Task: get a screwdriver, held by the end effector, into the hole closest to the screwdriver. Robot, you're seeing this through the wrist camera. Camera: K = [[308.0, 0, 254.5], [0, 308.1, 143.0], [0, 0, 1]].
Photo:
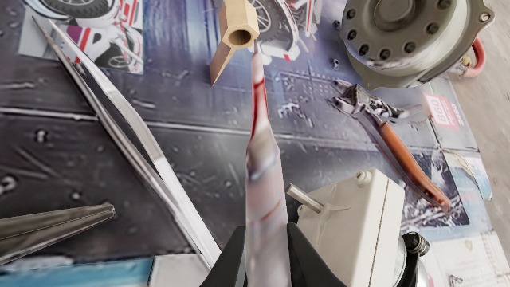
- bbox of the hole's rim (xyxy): [229, 29, 251, 44]
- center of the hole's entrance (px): (240, 37)
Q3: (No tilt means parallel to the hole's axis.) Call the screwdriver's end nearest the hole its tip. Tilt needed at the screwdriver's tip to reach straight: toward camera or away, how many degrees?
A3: Toward, 4°
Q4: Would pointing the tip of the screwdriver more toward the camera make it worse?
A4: No
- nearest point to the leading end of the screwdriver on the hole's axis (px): (240, 41)
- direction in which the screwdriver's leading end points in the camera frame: [-0.05, -0.90, 0.43]
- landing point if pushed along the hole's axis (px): (254, 36)
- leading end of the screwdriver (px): (255, 39)
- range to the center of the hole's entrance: 15.7 cm
